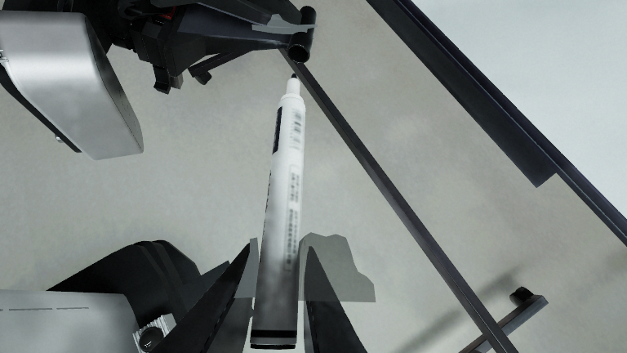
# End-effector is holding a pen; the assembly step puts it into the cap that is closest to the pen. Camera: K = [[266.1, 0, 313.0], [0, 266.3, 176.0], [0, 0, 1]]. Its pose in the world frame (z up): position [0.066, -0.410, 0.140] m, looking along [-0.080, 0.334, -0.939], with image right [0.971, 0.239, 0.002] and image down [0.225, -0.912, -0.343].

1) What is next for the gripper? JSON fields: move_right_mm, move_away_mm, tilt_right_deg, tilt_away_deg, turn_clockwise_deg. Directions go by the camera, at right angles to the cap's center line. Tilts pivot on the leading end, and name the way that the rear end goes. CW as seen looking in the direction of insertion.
{"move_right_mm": -0.5, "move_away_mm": -1.8, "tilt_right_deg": -6, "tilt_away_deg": 8, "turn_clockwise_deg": 0}
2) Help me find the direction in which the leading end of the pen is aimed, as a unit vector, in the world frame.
[-0.22, 0.96, -0.17]
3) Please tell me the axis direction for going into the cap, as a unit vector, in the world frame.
[-0.09, 0.99, -0.06]
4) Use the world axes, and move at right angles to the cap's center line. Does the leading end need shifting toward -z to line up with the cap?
no
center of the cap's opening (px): (298, 54)
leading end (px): (294, 73)
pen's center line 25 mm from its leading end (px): (291, 104)
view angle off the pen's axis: 39 degrees
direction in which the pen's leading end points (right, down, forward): [0.02, -0.87, 0.50]
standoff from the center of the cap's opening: 13.6 mm
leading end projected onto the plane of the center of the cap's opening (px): (298, 57)
